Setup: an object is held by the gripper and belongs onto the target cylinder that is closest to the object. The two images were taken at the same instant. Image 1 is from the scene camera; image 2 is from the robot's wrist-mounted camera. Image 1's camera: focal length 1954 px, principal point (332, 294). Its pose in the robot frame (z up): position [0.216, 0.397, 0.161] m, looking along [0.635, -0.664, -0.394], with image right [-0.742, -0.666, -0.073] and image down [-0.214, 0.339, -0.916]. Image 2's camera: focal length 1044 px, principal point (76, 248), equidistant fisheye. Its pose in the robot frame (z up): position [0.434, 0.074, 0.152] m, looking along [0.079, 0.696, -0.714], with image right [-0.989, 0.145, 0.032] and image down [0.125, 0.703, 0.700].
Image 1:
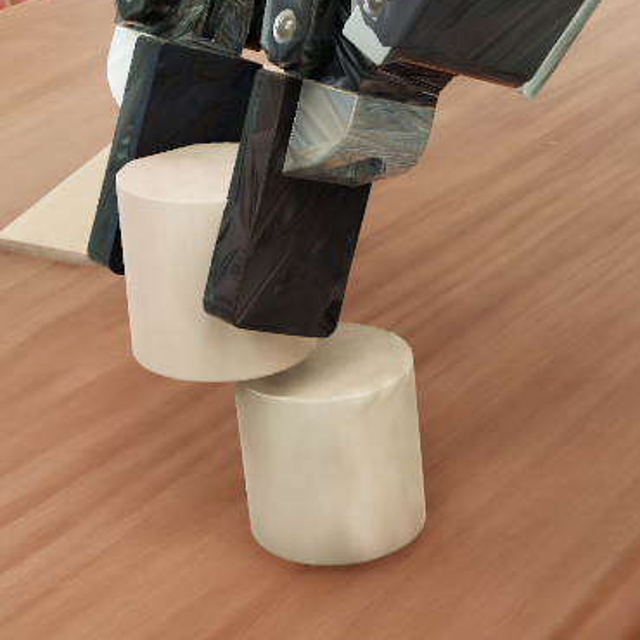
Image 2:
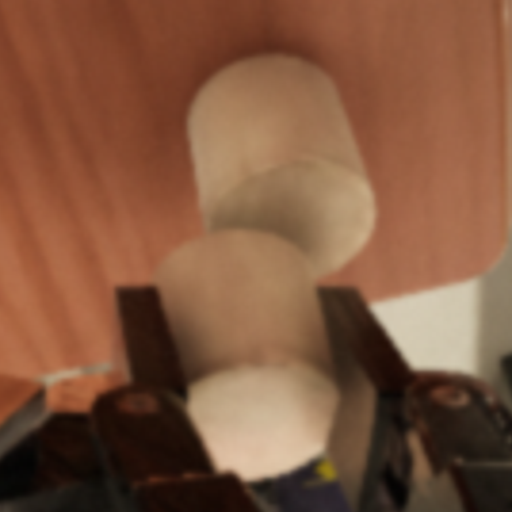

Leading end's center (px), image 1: (224, 346)
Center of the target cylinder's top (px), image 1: (322, 358)
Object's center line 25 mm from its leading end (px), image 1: (214, 196)
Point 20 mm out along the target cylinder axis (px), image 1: (312, 241)
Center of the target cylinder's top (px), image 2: (291, 227)
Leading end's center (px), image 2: (229, 292)
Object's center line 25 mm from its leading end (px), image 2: (250, 406)
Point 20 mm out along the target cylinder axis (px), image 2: (314, 318)
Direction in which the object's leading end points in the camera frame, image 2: [-0.03, -0.67, 0.75]
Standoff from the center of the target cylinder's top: 3 mm
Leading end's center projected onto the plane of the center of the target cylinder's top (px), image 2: (227, 278)
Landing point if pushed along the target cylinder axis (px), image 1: (226, 364)
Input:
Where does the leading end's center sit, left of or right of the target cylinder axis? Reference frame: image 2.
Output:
Left
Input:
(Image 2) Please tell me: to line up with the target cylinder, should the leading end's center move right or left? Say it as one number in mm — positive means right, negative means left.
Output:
12
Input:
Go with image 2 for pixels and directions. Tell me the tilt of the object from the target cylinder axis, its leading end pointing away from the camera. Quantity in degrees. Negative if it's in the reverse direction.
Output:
3
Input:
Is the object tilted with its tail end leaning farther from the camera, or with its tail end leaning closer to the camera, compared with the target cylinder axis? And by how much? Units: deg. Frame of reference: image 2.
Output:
Closer, 3°
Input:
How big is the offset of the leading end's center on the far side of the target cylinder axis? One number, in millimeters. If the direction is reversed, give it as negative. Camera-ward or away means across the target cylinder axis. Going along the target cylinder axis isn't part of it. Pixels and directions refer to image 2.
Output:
9
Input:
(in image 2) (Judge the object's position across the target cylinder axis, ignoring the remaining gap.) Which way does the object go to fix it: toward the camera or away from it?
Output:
Toward the camera, 9 mm.
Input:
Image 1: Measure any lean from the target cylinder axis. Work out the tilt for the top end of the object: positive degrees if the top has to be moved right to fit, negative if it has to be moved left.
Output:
-2°
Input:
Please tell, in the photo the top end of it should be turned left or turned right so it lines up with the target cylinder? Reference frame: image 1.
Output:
left
